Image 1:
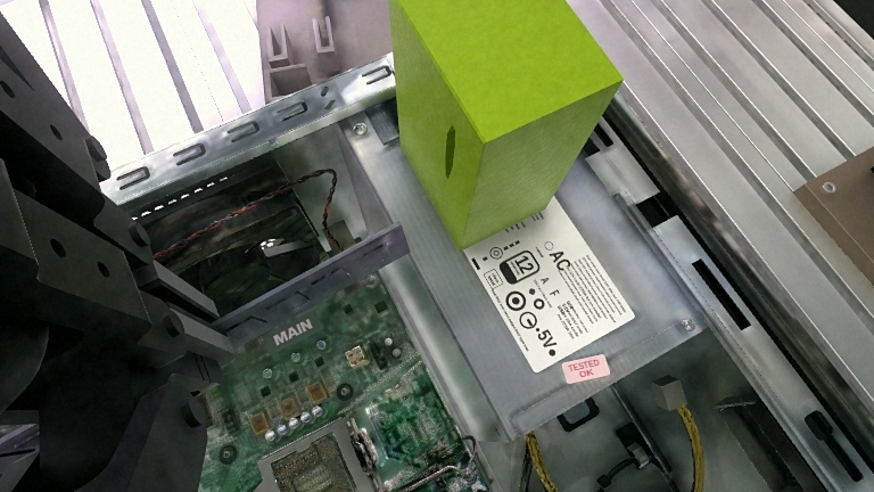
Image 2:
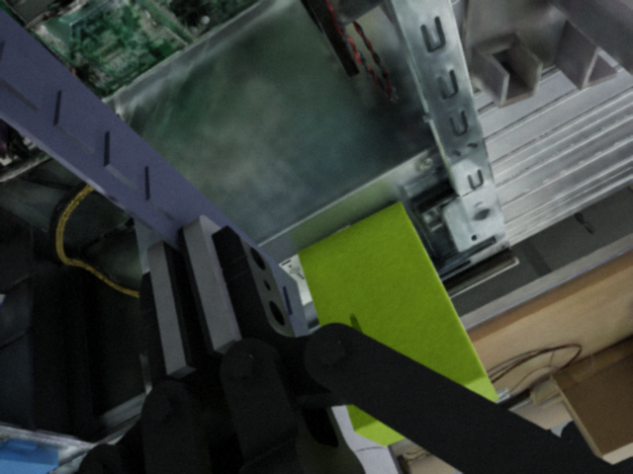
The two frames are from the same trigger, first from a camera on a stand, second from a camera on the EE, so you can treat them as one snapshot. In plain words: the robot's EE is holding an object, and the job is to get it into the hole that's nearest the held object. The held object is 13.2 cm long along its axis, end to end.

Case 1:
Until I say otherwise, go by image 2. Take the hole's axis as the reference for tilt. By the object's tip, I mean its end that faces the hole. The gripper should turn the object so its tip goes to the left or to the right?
So the tip goes to the left.
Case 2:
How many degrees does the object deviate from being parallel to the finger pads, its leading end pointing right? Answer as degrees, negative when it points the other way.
0
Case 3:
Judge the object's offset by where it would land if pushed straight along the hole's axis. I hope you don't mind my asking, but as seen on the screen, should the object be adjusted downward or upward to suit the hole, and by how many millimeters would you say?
Downward, 8.4 mm
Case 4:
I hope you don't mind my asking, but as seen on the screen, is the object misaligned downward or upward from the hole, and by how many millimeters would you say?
Upward, 8.4 mm
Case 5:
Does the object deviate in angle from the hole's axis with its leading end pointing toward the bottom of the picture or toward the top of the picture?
Down
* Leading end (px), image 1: x=405, y=237
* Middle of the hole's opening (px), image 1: x=449, y=154
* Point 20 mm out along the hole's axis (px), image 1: x=385, y=183
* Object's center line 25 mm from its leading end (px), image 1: x=329, y=279
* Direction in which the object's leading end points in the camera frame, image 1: [0.87, -0.48, 0.10]
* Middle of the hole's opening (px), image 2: x=363, y=347
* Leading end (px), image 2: x=303, y=314
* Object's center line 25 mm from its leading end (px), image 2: x=269, y=285
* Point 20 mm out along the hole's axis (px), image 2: x=344, y=331
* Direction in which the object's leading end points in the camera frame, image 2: [0.43, 0.50, 0.75]
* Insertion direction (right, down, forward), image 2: [0.39, 0.45, 0.80]
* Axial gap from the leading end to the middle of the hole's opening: 20.6 mm
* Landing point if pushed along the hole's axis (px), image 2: x=324, y=331
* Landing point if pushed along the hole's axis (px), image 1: x=467, y=208
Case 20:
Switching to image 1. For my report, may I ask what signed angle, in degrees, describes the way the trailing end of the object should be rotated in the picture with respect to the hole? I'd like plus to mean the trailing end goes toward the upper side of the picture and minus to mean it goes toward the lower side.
+3°
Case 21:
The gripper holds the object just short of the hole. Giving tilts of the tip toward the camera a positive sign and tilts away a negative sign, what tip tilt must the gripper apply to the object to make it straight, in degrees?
-4°
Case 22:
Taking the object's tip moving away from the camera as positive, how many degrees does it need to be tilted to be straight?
4°
